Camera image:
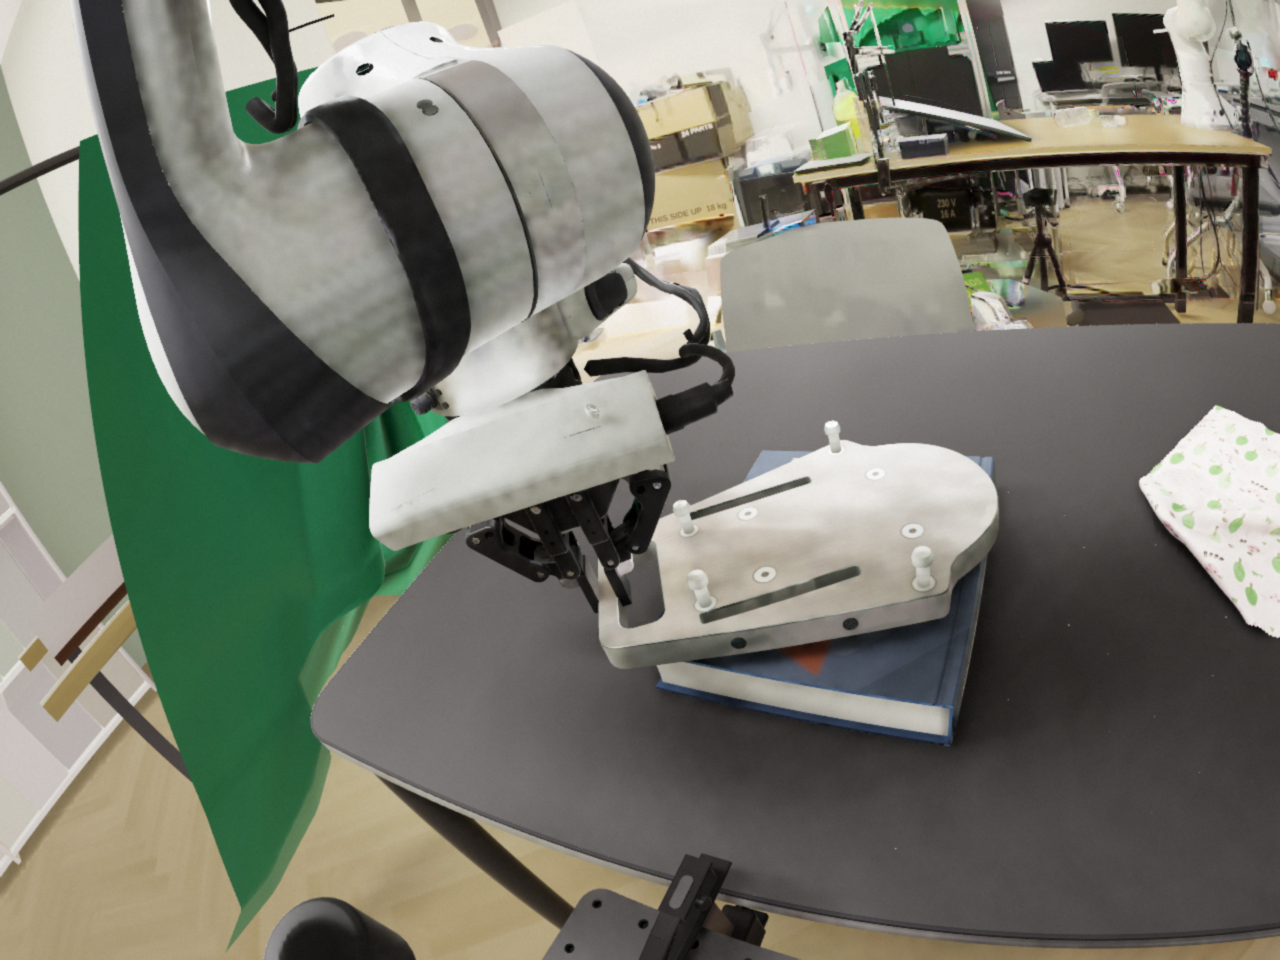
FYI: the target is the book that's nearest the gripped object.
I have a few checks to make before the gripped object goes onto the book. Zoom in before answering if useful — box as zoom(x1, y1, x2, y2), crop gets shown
zoom(330, 270, 990, 930)
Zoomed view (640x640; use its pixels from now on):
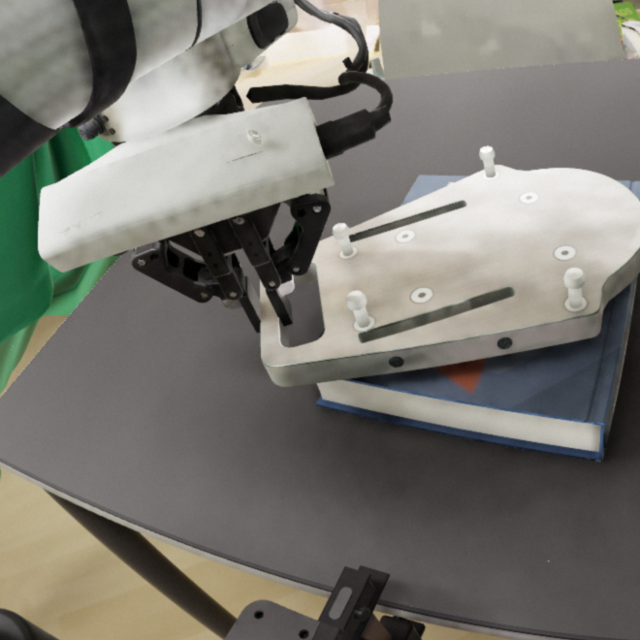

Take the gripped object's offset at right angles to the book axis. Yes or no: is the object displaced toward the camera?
Yes

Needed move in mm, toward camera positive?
-16.7 mm

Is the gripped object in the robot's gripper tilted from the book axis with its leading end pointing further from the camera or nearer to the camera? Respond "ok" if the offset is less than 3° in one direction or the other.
ok

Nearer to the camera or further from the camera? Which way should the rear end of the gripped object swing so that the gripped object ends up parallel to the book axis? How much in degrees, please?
Nearer, 1°

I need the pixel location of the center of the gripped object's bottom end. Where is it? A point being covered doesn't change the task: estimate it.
(459, 276)

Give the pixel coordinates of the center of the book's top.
(477, 267)

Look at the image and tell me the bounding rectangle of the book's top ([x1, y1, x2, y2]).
[297, 174, 617, 417]

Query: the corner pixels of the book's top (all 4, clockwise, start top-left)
(418, 174), (617, 179), (566, 417), (297, 368)

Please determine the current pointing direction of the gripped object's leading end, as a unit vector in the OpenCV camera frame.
[0.31, 0.81, 0.49]

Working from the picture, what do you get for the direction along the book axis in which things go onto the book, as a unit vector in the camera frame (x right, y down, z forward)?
[0.31, 0.81, 0.50]

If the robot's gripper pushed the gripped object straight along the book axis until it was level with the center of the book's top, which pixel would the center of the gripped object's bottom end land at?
(461, 285)

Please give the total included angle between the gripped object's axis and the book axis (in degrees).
1°

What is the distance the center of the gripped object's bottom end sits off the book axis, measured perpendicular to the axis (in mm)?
21.8 mm
